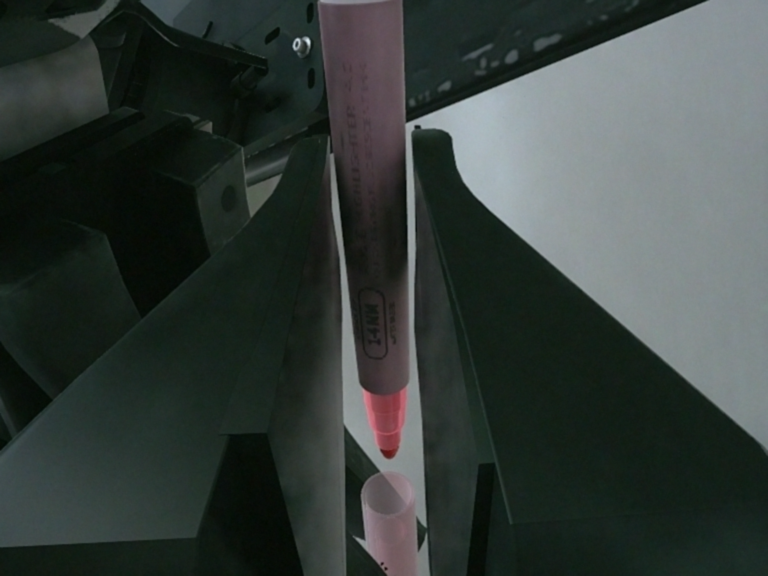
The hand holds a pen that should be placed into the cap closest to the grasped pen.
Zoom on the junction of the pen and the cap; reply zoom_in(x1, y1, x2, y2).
zoom_in(310, 360, 480, 530)
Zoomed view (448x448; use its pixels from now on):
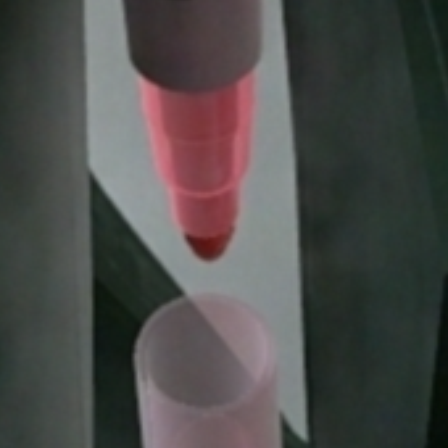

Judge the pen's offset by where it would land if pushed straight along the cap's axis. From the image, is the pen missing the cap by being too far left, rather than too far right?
No

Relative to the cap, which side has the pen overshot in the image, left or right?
Right

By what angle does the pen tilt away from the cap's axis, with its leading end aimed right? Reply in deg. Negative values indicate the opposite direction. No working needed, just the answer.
0

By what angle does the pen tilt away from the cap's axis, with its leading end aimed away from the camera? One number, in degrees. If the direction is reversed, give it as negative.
-1

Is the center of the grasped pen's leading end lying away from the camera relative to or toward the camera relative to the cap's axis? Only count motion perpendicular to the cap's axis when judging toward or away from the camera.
Away

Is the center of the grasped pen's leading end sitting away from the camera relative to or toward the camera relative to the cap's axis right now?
Away

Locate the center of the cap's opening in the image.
(205, 352)

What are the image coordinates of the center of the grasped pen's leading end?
(207, 258)

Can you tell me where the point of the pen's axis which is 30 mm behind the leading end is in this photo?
(192, 15)

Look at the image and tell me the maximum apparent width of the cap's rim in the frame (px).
121 px

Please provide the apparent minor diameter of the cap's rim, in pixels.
106 px

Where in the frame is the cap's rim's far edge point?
(202, 300)

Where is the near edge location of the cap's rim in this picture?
(209, 407)

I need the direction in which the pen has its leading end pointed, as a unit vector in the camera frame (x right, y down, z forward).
[0.05, 0.83, 0.56]

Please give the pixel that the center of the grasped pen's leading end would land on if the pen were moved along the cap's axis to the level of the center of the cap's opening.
(209, 278)

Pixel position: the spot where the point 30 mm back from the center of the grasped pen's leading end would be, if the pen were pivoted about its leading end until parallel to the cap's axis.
(192, 19)
